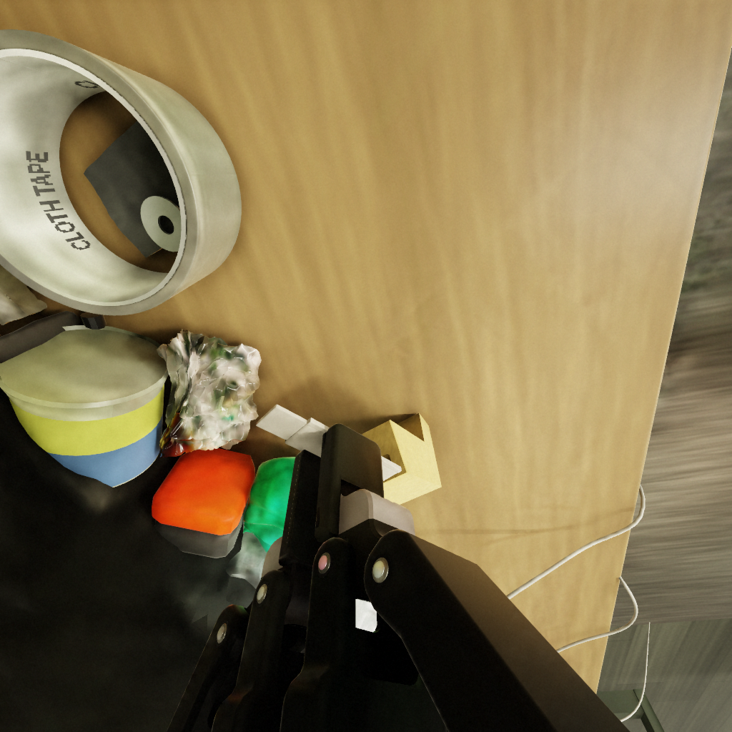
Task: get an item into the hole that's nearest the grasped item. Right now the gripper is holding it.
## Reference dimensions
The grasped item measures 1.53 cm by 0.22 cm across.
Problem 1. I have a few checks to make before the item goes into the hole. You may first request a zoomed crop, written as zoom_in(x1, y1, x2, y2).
zoom_in(270, 340, 550, 620)
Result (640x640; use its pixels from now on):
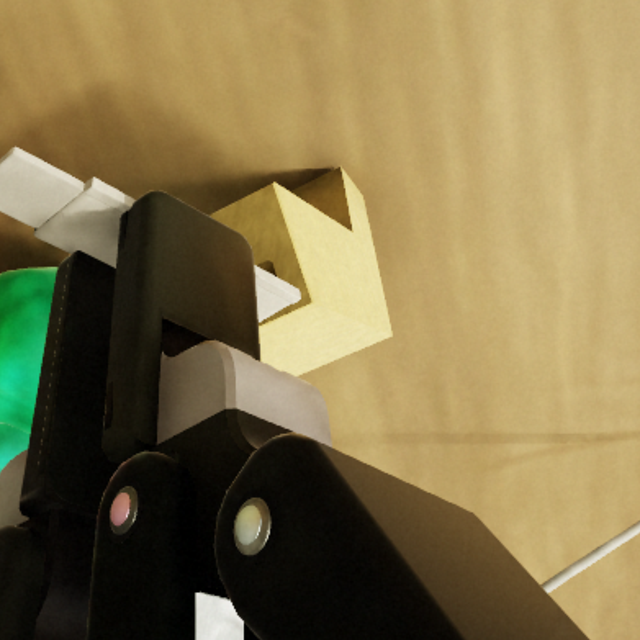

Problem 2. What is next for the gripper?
Tilt the item's back end 5° down in the image and 22° towards the camera, pivoting on its leading end. Move the item 0.0026 m up in the image and 0.0163 m away from the camera. Then push it straight in.

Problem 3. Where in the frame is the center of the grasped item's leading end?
[268, 313]

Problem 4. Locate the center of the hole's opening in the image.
[237, 285]

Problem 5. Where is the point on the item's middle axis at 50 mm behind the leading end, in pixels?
[25, 188]

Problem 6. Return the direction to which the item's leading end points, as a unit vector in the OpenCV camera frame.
[0.73, 0.51, 0.46]

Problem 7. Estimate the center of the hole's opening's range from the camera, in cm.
16.5 cm

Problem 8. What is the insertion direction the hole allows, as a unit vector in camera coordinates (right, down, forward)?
[0.50, 0.40, 0.77]

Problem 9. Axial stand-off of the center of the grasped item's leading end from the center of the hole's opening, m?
0.0146 m

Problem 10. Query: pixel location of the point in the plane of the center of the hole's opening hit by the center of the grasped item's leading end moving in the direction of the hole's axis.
[303, 325]

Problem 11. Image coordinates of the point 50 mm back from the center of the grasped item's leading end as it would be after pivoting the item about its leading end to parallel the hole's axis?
[88, 249]

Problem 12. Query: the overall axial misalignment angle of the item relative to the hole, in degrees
23°
